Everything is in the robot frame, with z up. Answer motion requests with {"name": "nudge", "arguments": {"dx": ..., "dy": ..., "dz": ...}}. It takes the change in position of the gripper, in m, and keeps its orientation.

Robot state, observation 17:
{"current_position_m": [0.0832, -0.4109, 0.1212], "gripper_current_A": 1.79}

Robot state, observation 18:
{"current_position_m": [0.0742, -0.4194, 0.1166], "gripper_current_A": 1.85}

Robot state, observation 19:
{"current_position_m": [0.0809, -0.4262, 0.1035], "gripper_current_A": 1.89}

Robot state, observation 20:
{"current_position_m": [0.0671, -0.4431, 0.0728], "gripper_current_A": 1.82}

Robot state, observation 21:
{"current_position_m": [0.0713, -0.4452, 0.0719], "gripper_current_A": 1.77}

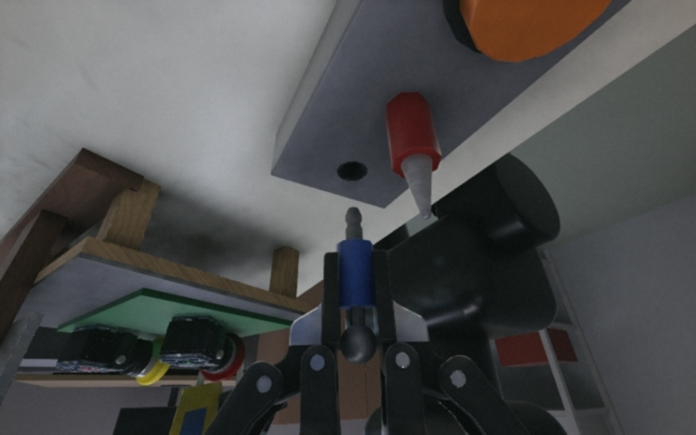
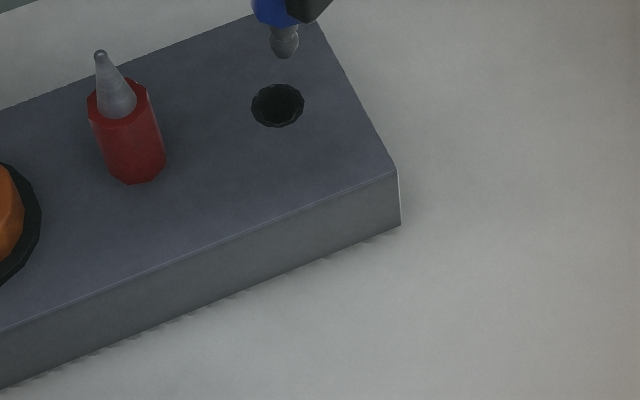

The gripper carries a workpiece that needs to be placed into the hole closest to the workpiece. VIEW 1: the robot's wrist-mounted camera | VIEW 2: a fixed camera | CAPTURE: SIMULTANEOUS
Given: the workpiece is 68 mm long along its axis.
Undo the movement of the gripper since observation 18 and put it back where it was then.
{"name": "nudge", "arguments": {"dx": 0.0029, "dy": 0.0258, "dz": 0.0447}}
